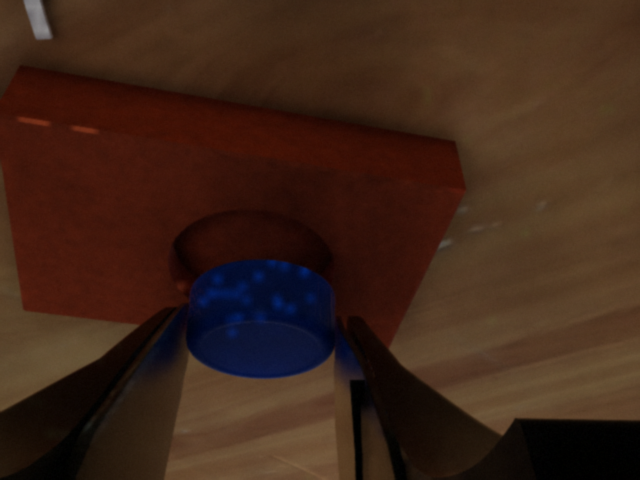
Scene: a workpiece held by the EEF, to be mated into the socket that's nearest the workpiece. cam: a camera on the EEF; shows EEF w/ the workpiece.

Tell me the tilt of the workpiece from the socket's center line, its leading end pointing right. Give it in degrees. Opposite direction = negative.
-1
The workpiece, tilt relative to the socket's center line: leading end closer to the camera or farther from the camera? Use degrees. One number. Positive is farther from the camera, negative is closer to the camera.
-9
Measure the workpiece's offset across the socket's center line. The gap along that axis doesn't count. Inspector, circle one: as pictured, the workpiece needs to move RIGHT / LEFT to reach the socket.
Left
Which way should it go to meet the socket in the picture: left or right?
Left
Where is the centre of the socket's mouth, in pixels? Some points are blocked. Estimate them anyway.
(251, 269)
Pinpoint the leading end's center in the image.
(263, 299)
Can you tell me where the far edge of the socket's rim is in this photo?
(248, 320)
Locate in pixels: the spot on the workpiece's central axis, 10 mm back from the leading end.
(261, 341)
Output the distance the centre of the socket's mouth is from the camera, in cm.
15.1 cm
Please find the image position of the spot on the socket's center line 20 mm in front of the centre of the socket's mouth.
(245, 344)
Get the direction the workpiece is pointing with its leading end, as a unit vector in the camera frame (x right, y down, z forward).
[-0.01, -0.81, 0.58]
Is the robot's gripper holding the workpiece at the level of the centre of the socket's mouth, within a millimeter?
No
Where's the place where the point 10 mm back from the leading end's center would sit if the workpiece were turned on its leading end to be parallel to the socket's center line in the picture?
(260, 337)
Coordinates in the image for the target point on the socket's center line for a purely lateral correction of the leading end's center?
(249, 298)
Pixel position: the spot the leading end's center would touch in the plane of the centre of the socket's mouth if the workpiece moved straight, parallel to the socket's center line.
(265, 269)
